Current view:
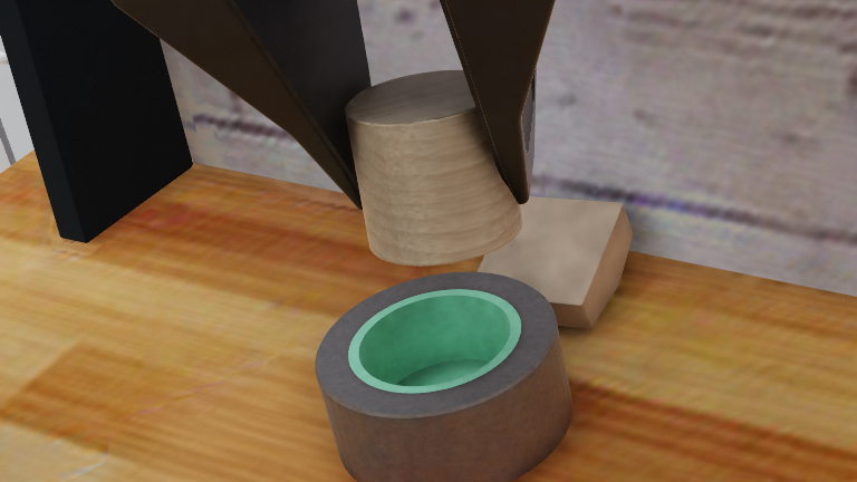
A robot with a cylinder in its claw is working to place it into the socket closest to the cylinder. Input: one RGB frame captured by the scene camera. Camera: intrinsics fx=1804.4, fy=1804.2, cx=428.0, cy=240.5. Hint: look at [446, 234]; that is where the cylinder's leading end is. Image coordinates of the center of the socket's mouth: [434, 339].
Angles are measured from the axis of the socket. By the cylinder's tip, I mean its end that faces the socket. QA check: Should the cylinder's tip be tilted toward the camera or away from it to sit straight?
The tip should be tilted 8° away from the camera.

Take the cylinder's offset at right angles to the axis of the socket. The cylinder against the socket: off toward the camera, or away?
toward the camera

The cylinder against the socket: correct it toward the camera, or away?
away

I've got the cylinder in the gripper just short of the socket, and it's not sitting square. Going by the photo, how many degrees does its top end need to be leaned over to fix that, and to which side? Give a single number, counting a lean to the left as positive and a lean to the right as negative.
3°

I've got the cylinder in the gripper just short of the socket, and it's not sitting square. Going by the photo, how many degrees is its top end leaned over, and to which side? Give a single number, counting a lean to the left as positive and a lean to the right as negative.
-3°

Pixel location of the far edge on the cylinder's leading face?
[438, 207]

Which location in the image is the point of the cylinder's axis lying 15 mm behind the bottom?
[434, 163]

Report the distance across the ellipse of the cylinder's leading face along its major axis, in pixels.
155

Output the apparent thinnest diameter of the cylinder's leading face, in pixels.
58

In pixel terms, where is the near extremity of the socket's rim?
[443, 382]

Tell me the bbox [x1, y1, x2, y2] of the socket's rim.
[358, 295, 510, 386]

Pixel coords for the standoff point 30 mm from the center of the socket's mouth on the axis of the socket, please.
[405, 219]

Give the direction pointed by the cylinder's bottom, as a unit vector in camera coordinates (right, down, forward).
[0.15, 0.91, 0.38]

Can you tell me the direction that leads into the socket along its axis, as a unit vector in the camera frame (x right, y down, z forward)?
[0.20, 0.84, 0.51]

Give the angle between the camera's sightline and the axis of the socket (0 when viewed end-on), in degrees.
56

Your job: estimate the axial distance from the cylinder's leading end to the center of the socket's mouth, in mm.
30.9

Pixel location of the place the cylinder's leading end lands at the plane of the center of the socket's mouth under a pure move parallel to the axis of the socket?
[475, 360]

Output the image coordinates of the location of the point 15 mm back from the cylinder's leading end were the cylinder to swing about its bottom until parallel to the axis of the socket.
[431, 169]
